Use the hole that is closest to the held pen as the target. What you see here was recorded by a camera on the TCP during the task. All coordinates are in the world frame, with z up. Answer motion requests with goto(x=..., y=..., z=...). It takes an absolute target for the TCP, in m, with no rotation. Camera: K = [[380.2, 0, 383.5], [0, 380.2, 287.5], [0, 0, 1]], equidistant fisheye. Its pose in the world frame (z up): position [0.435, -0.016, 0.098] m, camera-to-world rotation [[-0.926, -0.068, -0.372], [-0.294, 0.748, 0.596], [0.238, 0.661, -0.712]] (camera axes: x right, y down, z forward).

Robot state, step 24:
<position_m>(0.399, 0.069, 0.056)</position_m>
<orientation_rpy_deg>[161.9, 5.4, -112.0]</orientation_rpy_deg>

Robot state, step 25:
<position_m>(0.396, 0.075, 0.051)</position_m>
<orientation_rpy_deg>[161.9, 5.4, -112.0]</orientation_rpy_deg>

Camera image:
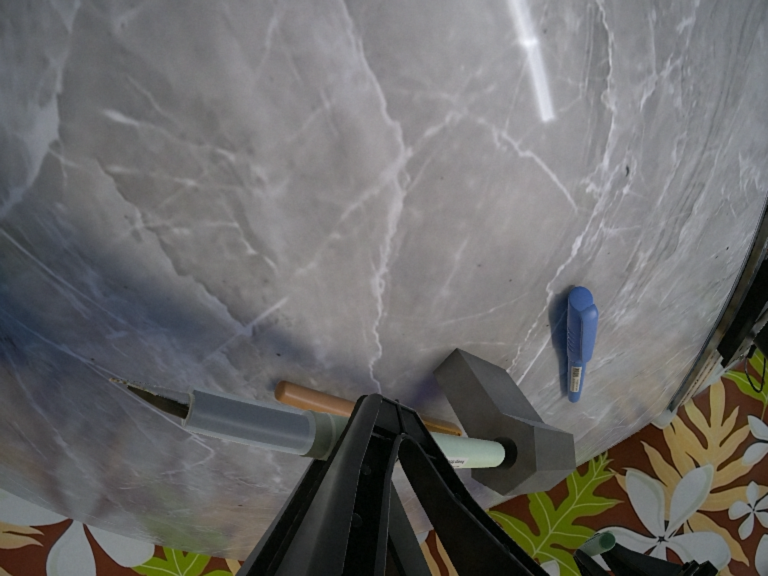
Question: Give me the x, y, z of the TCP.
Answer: (0.396, 0.075, 0.051)
